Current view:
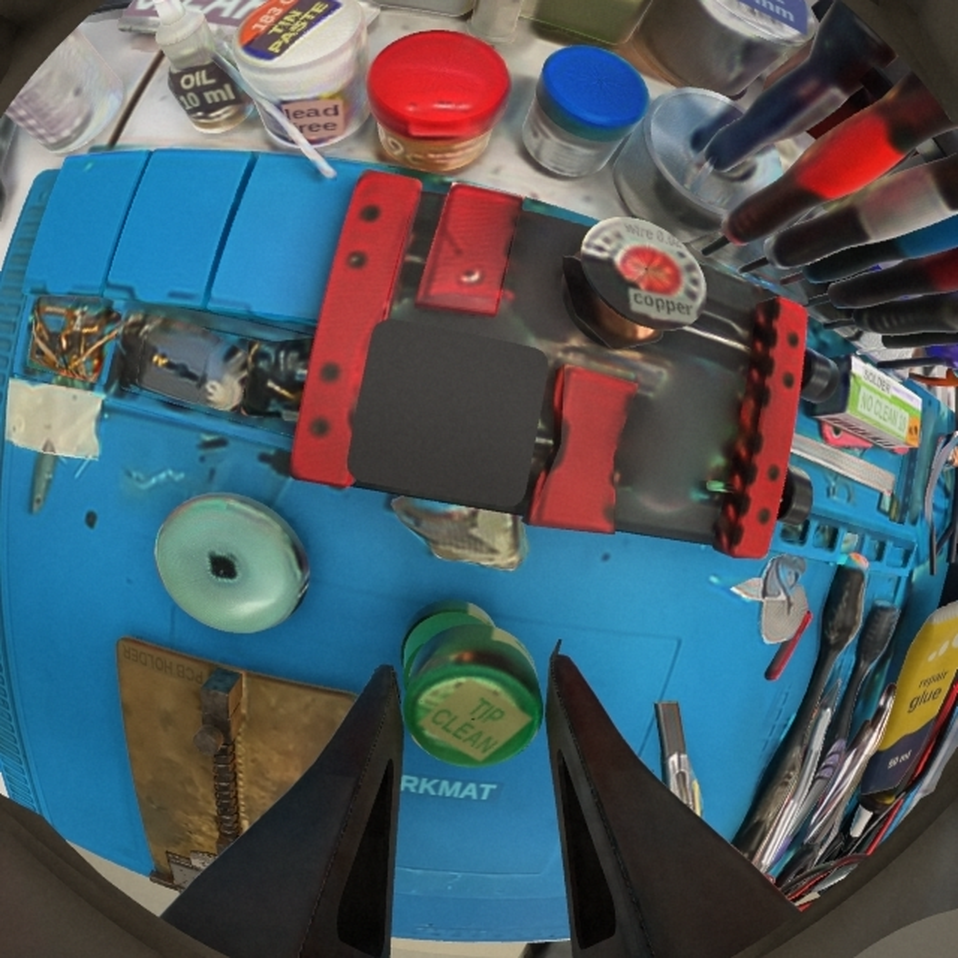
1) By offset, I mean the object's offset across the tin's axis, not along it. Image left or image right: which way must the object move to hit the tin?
Image left

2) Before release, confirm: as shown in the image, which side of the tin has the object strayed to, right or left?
Right

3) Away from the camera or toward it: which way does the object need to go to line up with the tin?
away

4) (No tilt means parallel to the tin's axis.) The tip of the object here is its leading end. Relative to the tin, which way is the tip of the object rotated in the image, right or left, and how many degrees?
Right, 7 degrees
